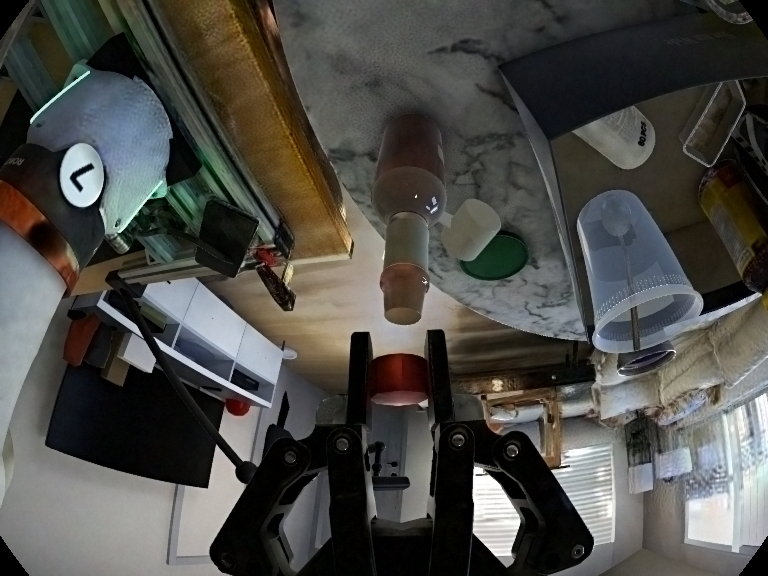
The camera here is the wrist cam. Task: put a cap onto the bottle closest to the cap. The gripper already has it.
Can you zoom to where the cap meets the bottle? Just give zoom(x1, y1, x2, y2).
zoom(320, 260, 490, 430)
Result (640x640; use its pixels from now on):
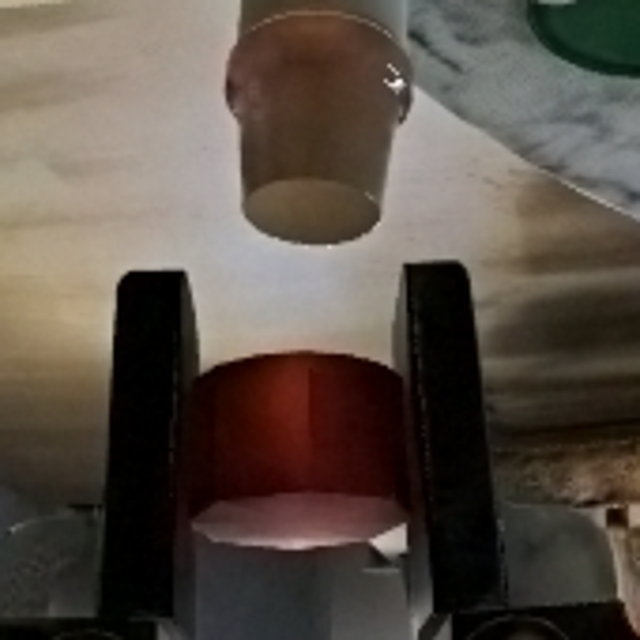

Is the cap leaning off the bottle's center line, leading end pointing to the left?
yes

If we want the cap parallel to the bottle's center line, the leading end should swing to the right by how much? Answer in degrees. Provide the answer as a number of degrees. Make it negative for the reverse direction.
5

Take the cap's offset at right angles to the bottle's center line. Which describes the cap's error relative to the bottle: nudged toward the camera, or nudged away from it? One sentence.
It's nudged toward the camera.

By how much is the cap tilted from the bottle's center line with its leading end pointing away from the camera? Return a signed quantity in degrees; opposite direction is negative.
1
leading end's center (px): (296, 394)
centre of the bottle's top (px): (311, 214)
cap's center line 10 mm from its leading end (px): (298, 481)
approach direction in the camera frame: [0.09, -0.83, 0.56]
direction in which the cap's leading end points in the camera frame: [0.00, -0.82, 0.58]
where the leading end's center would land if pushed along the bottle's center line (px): (312, 170)
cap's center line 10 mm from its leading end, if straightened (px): (289, 481)
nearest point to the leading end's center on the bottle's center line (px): (296, 426)
